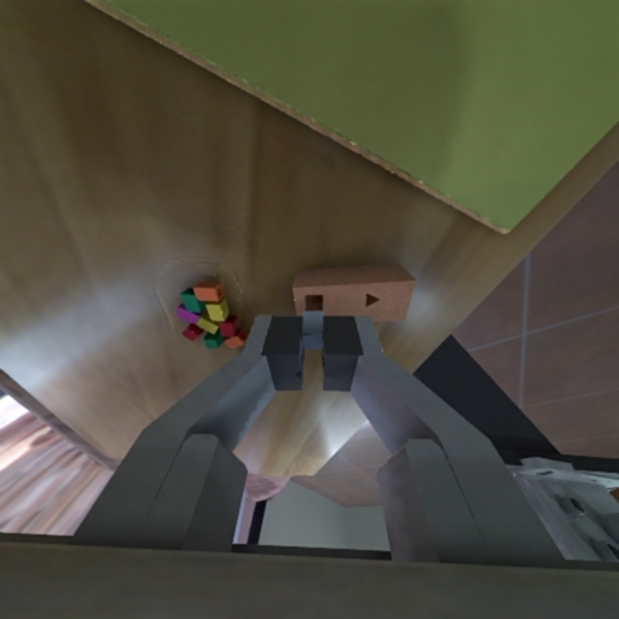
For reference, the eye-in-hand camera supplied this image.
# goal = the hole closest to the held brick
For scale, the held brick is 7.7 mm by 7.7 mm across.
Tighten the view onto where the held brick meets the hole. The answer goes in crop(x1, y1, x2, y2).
crop(250, 250, 380, 380)
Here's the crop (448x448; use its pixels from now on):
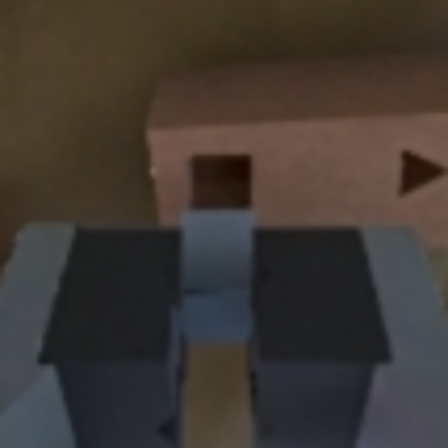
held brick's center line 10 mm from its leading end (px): [217, 308]
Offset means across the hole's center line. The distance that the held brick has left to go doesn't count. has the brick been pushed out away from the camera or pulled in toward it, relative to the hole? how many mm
pulled in toward the camera, 2.5 mm
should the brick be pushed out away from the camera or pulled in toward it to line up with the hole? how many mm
pushed out away from the camera, 2.5 mm
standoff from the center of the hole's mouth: 14.8 mm
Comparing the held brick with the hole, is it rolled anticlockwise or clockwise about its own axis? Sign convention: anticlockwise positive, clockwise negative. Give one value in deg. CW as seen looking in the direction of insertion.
-3
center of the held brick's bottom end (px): [218, 237]
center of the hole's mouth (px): [218, 183]
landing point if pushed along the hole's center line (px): [219, 167]
